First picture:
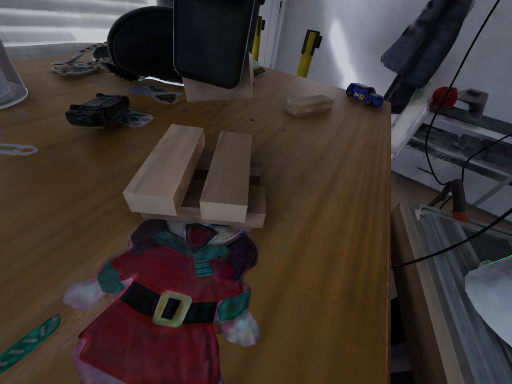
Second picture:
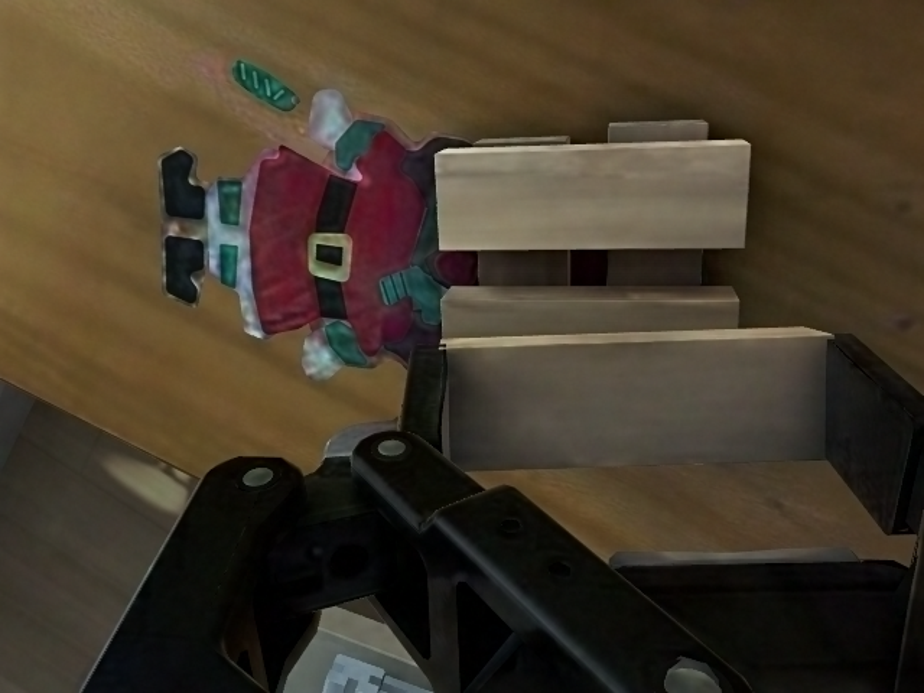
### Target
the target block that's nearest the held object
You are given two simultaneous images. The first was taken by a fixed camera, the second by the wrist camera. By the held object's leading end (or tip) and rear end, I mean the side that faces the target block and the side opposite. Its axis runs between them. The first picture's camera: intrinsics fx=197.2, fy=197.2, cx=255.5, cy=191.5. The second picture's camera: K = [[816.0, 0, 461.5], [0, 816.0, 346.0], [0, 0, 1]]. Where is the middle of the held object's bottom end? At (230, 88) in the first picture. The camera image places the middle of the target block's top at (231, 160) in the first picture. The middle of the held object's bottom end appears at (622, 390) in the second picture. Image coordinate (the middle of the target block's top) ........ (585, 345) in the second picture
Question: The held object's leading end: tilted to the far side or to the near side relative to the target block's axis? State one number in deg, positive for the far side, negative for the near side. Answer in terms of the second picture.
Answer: 11
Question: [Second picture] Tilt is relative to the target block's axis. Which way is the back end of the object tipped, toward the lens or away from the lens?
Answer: Toward the lens
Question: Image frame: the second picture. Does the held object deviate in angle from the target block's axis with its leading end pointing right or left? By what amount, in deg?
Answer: left, 10°
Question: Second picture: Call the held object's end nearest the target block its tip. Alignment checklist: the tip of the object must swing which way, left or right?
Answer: right
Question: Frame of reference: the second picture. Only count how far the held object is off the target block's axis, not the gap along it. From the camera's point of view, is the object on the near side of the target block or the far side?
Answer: The near side.
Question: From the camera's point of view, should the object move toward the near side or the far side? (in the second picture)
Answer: Toward the far side.
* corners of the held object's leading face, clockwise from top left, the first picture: (187, 102), (218, 82), (253, 80), (251, 98)
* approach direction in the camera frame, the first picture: [-0.13, 0.71, 0.69]
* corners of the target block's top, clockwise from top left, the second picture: (439, 298), (741, 299), (735, 394), (444, 387)
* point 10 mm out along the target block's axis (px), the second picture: (583, 358)
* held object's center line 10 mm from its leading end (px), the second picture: (631, 400)
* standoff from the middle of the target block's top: 40 mm
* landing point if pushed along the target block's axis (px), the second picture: (622, 333)
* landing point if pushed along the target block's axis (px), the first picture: (227, 151)
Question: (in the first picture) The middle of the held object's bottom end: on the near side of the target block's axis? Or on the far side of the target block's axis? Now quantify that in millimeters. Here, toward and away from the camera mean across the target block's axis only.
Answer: far side, 10 mm
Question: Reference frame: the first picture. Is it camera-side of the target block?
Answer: No.
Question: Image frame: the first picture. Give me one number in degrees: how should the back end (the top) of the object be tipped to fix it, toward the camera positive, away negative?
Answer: +11°
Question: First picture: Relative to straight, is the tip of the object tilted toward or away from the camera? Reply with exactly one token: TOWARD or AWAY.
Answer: TOWARD
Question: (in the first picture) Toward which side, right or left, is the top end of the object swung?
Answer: left
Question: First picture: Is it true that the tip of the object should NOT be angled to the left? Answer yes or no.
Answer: no
